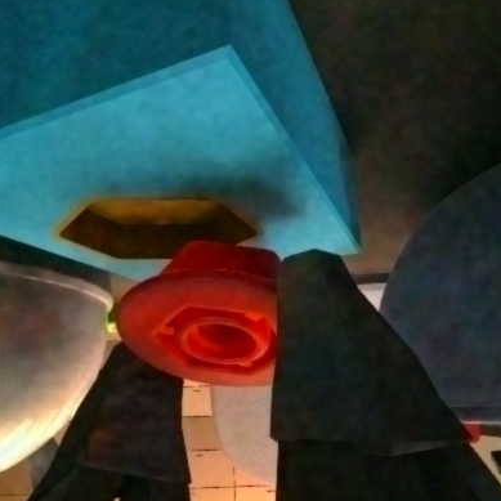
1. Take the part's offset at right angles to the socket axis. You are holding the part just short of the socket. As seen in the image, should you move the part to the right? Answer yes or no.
No

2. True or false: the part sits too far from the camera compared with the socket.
True

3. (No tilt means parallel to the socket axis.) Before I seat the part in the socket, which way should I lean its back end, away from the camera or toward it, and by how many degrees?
Away from the camera, by 23 degrees.

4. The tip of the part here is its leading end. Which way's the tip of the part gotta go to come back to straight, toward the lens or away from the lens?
Toward

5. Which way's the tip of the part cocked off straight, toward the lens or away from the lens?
Away

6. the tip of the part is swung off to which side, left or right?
right
